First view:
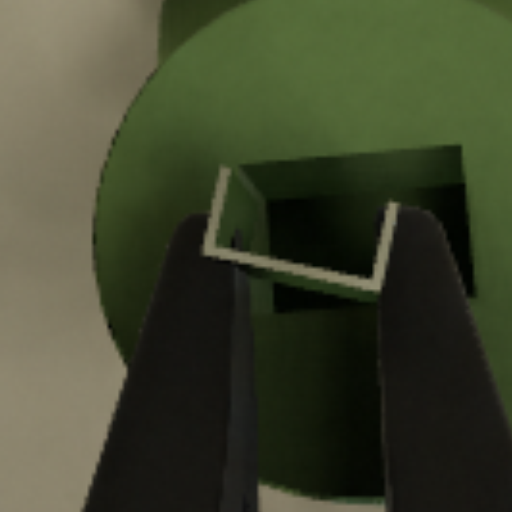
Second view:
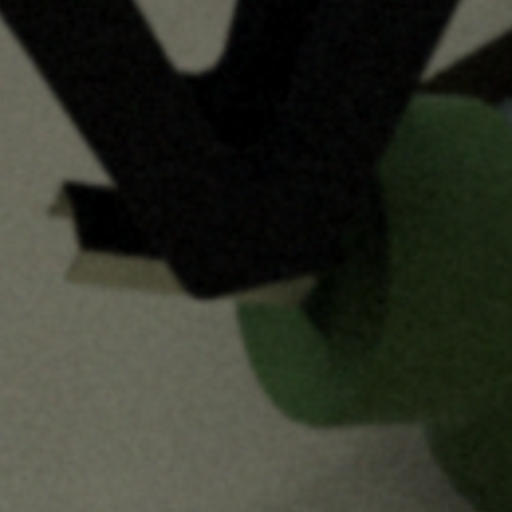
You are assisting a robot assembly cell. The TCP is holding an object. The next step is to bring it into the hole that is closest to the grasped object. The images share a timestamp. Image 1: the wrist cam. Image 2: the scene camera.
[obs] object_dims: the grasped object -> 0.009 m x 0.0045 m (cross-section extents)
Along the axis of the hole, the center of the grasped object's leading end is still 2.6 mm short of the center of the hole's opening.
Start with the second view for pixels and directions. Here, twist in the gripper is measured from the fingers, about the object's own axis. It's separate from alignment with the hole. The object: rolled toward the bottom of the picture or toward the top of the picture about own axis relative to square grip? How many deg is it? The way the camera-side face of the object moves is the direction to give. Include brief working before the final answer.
Across its leading end, its midline runs from x=288, y=274 to x=306, y=244
Square in the fingers, that would run from x=290, y=277 to x=305, y=240
So it's rolled about 14° toward the bottom of the picture
Answer: 14 deg down

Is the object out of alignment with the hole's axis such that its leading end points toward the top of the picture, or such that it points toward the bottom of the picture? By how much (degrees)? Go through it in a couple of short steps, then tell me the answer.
Leading end at x=297, y=259
20 mm back along its center line: x=113, y=237
If it were straight, that would be at x=113, y=259
The difference has a component of 22.3 px toward the top of the picture
At about 10.51 px/mm, that's 22.3 / 10.51 = 2.1 mm
Its tail end leans asin(2.1 / 20) = 6° that way, so its leading end points toward the bottom of the picture
Answer: 6 deg down

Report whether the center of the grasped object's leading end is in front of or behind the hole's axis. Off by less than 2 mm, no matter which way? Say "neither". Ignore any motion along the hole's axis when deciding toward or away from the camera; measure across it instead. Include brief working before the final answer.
Leading end at x=297, y=259, hole at x=306, y=260
Gap along the axis ≈ 2.6 mm
Pushed straight in, it lands at x=320, y=259
Its miss has a component of 14.0 px toward the viewer
Scale that way ≈ 4.77 px/mm
Offset = 14.0 / 4.77 = 2.9 mm
Answer: In front

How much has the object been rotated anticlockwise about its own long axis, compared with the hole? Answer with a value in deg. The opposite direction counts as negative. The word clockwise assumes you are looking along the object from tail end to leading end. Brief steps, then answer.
Across its leading end, its midline runs from x=288, y=274 to x=306, y=244
Matched to the hole, that would run from x=290, y=278 to x=304, y=239
So it's rolled about 17° clockwise
Answer: -17
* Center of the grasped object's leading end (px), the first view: x=315, y=253
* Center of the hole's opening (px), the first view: x=355, y=229
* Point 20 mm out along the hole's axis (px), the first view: x=325, y=176
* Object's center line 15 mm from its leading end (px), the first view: x=306, y=240
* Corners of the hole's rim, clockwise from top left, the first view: x=237, y=164, x=461, y=143, x=476, y=297, x=248, y=315
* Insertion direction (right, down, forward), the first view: [0.16, 0.22, 0.96]
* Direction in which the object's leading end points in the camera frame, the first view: [0.09, 0.14, 0.99]
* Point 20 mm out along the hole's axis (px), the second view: x=125, y=261
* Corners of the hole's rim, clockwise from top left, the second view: x=289, y=183, x=348, y=256, x=324, y=339, x=267, y=265
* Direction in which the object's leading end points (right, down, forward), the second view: [0.84, 0.06, 0.53]
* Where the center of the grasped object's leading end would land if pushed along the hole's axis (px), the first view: x=319, y=259

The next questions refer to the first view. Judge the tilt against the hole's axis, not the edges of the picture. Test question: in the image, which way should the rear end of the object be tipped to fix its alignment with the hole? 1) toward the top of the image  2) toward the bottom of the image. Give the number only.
1

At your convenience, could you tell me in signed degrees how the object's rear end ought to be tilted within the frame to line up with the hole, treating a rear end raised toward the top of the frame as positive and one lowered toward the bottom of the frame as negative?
+5°
